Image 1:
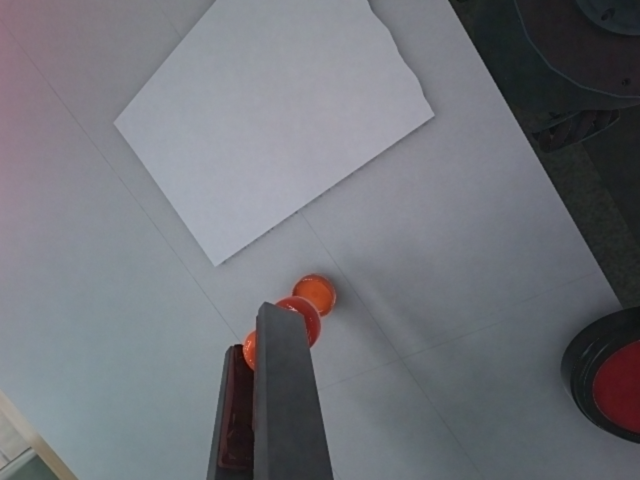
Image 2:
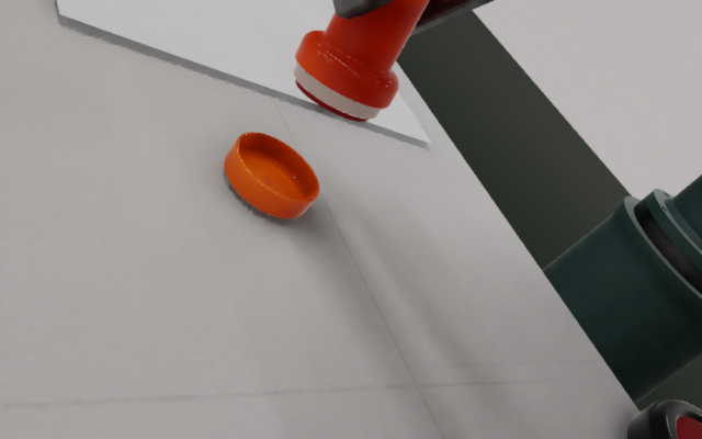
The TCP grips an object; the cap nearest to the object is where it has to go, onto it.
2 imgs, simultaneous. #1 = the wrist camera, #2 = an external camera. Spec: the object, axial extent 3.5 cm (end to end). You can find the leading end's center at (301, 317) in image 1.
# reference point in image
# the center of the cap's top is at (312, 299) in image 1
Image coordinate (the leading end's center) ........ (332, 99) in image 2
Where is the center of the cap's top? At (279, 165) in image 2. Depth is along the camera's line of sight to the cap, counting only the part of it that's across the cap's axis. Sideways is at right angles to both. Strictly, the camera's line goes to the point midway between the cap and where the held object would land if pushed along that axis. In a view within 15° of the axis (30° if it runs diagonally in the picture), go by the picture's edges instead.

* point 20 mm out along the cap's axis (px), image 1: (301, 317)
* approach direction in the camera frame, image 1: [0.24, -0.27, 0.93]
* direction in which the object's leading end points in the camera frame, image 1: [0.38, -0.15, 0.91]
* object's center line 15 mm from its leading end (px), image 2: (361, 44)
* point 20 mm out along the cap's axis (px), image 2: (323, 108)
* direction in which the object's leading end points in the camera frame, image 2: [-0.47, 0.78, 0.41]
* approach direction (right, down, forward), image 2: [-0.58, 0.66, 0.48]
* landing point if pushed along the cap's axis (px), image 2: (283, 163)
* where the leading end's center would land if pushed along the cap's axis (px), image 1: (313, 296)
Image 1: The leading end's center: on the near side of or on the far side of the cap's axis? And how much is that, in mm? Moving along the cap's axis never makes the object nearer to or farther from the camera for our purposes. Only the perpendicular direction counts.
near side, 2 mm
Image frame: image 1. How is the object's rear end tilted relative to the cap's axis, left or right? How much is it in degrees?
left, 10°
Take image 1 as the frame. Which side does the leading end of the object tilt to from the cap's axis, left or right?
right
